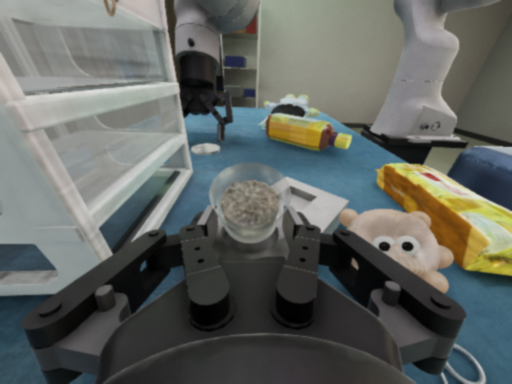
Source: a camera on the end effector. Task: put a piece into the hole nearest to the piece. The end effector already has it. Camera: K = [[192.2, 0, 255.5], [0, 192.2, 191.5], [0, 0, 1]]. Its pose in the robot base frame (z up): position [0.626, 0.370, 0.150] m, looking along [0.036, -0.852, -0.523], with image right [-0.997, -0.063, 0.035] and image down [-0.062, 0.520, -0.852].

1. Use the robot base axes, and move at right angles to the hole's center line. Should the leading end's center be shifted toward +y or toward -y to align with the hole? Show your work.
Move to the right ≈ 0.2 mm, along [-1.00, -0.07, 0.00]
Move away from the viewer ≈ -6.2 mm, along [0.07, -1.00, 0.00]
y: 0.2 × -0.07 + -6.2 × -1.0 = 6.2 mm
Final answer: +y
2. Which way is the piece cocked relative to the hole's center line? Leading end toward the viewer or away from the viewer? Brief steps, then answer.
If it were straight, the piece would be seen about 50° from end-on
It's seen about 31° from end-on
Its upper end leans 50 - 31 = 19° toward the viewer, so its leading end points away from the viewer
Final answer: away
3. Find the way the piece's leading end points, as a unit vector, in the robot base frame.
[0.02, -0.33, -0.94]
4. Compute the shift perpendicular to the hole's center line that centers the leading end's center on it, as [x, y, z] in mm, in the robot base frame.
[-0.6, 6.1, 0.0]
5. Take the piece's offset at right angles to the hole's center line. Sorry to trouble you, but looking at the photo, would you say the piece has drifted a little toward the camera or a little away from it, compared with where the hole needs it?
away
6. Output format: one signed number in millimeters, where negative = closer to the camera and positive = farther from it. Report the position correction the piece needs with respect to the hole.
-6.2
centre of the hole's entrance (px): (250, 230)
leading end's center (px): (250, 218)
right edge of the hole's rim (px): (278, 231)
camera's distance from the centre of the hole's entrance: 17.4 cm
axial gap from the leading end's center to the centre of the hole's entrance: 8.3 mm
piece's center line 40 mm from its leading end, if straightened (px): (251, 179)
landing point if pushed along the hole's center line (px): (250, 226)
